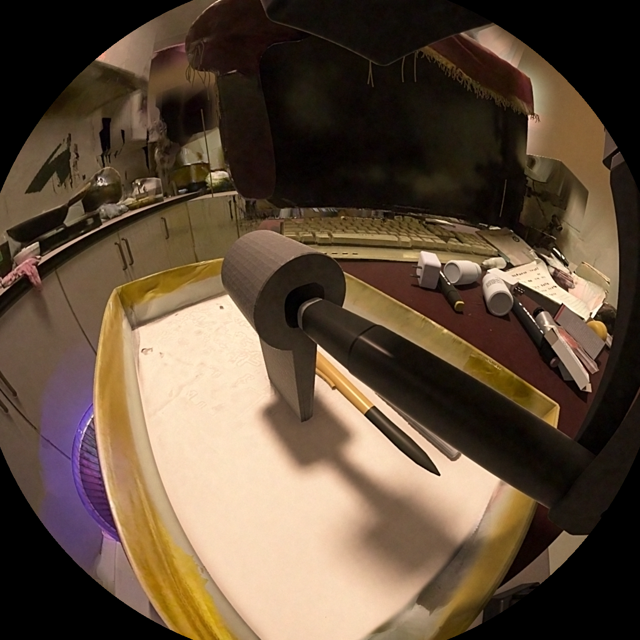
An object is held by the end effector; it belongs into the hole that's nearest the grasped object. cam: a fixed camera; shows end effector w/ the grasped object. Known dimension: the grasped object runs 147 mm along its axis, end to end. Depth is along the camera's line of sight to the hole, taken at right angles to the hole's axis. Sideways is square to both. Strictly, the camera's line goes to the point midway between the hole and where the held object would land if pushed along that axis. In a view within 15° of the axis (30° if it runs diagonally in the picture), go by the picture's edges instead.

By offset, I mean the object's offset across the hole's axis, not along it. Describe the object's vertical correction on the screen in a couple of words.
Move it up
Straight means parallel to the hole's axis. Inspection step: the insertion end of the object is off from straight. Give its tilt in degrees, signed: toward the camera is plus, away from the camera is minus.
3°
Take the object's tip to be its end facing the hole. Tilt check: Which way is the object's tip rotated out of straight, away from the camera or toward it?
The tip is rotated 3° toward the camera.
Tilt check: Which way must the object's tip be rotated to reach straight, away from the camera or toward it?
The tip must be rotated 3° away from the camera.
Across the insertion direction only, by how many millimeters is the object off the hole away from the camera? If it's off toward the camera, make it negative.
+1 mm
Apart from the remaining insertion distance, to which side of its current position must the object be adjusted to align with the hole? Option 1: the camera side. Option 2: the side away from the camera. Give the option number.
1
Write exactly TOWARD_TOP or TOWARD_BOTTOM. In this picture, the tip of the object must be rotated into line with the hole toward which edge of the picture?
TOWARD_TOP
